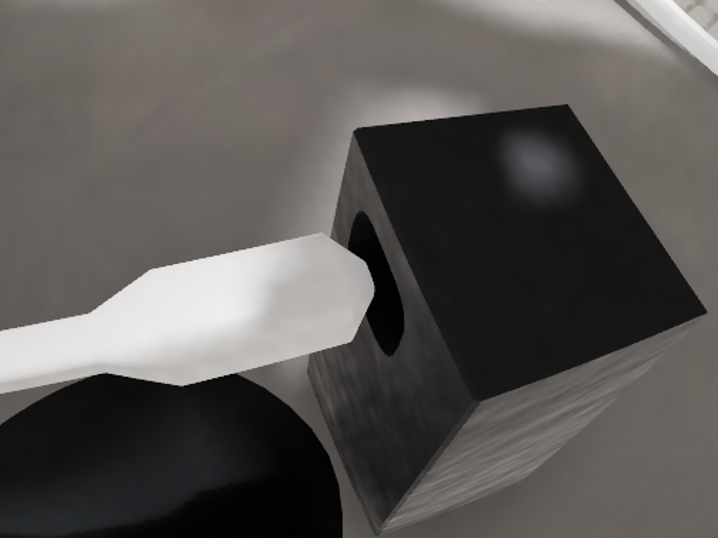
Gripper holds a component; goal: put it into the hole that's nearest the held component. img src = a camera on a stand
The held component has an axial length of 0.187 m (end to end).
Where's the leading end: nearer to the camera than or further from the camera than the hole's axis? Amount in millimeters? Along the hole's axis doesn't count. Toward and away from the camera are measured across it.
nearer, 5.6 mm
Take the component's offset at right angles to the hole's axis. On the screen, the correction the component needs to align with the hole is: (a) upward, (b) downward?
(b) downward
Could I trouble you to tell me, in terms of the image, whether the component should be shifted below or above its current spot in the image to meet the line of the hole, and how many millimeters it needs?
Below, 0.7 mm
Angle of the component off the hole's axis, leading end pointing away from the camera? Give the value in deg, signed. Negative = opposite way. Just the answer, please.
-4
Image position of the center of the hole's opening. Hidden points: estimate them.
(373, 284)
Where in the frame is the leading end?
(367, 279)
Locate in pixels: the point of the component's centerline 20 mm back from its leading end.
(199, 320)
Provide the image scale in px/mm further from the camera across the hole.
2.4
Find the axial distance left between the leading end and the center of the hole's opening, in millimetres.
2.3 mm
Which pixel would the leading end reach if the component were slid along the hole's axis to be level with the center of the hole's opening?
(386, 275)
